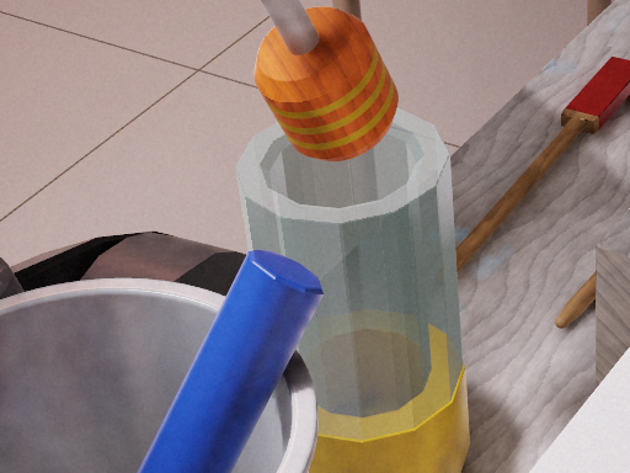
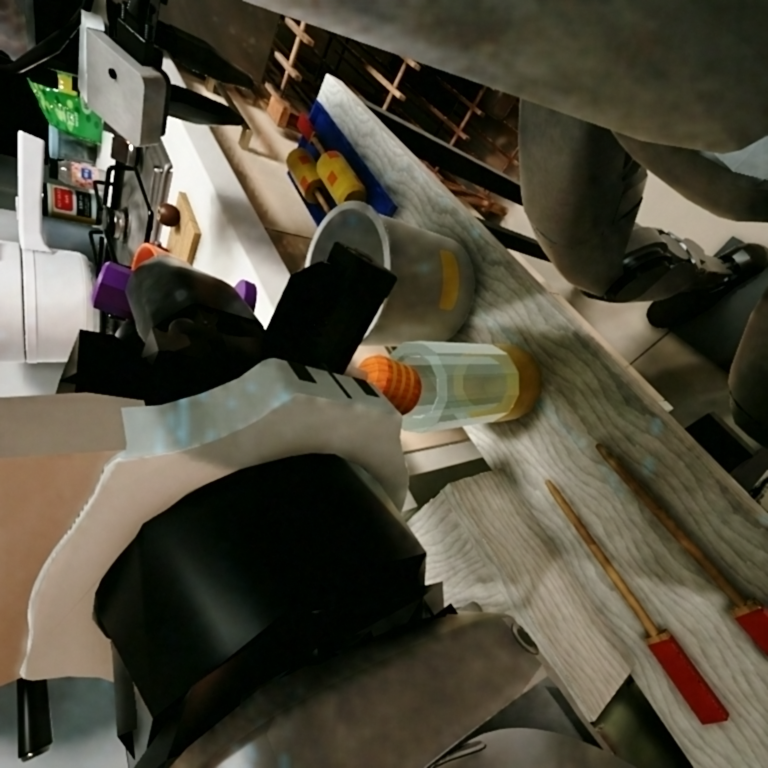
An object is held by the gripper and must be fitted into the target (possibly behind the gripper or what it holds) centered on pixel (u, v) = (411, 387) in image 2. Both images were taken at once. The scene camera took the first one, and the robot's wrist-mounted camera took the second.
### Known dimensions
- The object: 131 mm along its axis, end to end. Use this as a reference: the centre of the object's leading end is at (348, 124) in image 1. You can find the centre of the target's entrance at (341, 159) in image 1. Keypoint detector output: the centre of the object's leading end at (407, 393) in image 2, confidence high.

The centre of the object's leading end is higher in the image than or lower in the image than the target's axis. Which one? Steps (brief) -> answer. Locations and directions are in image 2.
Leading end at (407, 393), target at (411, 387)
Gap along the axis ≈ 6.4 mm
Pushed straight in, it lands at (416, 393)
Its miss has a component of 6.3 px toward the bottom of the picture
Scale that way ≈ 1.98 px/mm
Offset = 6.3 / 1.98 = 3.2 mm
Final answer: Lower
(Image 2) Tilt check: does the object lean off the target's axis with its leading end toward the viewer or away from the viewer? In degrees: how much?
Toward, 7 degrees
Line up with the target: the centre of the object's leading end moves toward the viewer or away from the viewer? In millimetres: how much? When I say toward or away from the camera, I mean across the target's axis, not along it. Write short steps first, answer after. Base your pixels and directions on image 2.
Image 2: leading end at (407, 393), target at (411, 387)
Image 1: leading end at (348, 124), target at (341, 159)
Let g be the gap along the axis, d the offset away from image 2's camera, and s the offset downward in image 2
s ≈ 3.2 mm
In image 2 it looks 2.2 mm out along the axis: 0.7 g + 0.71 d - 0.01 s = 2.2
In image 1 it looks 7.5 mm out along the axis: 0.83 g - 0.54 d + 0.14 s = 7.5
Solving: g = 6.4 mm, d = -3.2 mm
Final answer: Away, 3.2 mm
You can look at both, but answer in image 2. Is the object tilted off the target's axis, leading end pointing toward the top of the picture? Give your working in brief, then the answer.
Leading end at (407, 393)
50 mm back along its center line: (317, 361)
If it were straight, that would be at (321, 400)
The difference has a component of 39.0 px toward the top of the picture
At about 2.38 px/mm, that's 39.0 / 2.38 = 16.4 mm
Its rear end leans asin(16.4 / 50) = 19° that way, so its leading end points toward the bottom of the picture
Final answer: No
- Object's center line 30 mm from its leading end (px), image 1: (296, 29)
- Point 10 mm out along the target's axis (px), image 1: (337, 121)
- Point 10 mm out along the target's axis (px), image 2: (397, 388)
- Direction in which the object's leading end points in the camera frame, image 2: [0.80, 0.29, 0.53]
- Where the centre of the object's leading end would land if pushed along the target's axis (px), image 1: (351, 149)
